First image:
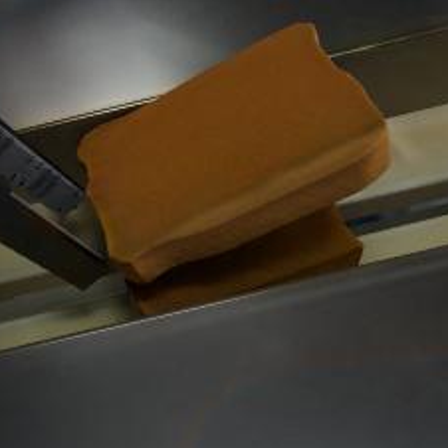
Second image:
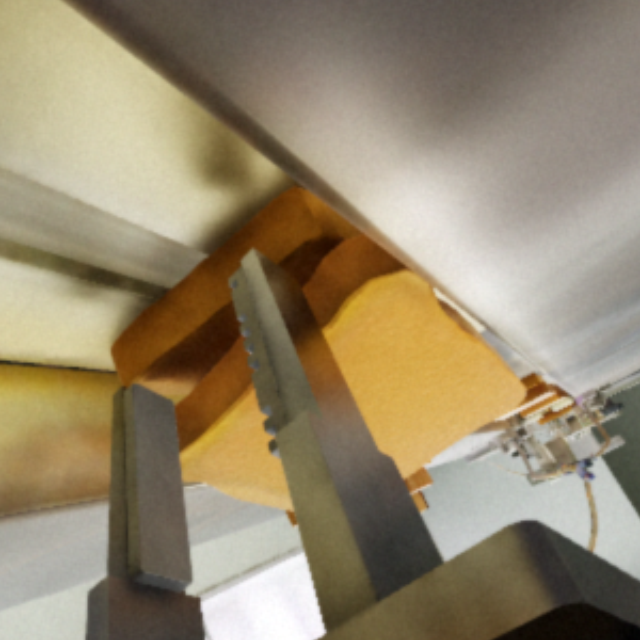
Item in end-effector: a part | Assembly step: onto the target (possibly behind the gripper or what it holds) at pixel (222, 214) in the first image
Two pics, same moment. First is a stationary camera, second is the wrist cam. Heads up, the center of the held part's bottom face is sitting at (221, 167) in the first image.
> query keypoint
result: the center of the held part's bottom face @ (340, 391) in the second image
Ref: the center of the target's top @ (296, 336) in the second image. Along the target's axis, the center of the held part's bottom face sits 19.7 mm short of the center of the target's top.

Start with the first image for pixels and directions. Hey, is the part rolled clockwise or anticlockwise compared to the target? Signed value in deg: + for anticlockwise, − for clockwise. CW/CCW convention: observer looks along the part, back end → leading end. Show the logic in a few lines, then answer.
Across its leading end, its midline runs from (102, 224) to (355, 102)
Matched to the target, that would run from (104, 232) to (349, 96)
So it's rolled about 5° clockwise
=> -5
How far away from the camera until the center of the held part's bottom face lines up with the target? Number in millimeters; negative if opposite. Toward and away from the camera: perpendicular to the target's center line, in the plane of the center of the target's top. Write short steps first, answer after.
The first image: leading end at (221, 167), target at (222, 214)
The second image: leading end at (340, 391), target at (296, 336)
Let g be the gap along the axis, d the offset away from the first image's camera, and s the offset to the right in the first image
s ≈ -0.2 mm
In the first image it looks 15.8 mm out along the axis: 0.67 g + 0.75 d = 15.8
In the second image it looks 18.6 mm out along the axis: 0.95 g - 0.02 d + 0.31 s = 18.6
Solving: g = 19.7 mm, d = 3.5 mm
=> -3.5
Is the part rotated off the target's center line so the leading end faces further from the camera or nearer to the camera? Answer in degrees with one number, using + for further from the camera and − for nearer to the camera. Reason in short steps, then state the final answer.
Leading end at (221, 167)
10 mm back along its center line: (211, 145)
If it were straight, that would be at (221, 144)
The difference has a component of 0.5 px further from the camera
At about 2.11 px/mm, that's 0.5 / 2.11 = 0.2 mm
Its back end leans asin(0.2 / 10) = 1° that way, so its leading end points nearer to the camera
=> -1
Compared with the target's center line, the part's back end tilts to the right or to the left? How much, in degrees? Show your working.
Leading end at (221, 167)
10 mm back along its center line: (211, 145)
If it were straight, that would be at (221, 144)
The difference has a component of 9.8 px to the left
At about 3.12 px/mm, that's 9.8 / 3.12 = 3.1 mm
Its back end leans asin(3.1 / 10) = 18° that way, so its leading end points to the right
=> left, 18°
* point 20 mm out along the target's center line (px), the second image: (329, 398)
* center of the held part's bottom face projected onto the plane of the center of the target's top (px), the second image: (308, 330)
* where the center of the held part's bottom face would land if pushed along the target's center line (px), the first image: (222, 206)
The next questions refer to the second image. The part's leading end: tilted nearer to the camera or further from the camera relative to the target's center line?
further
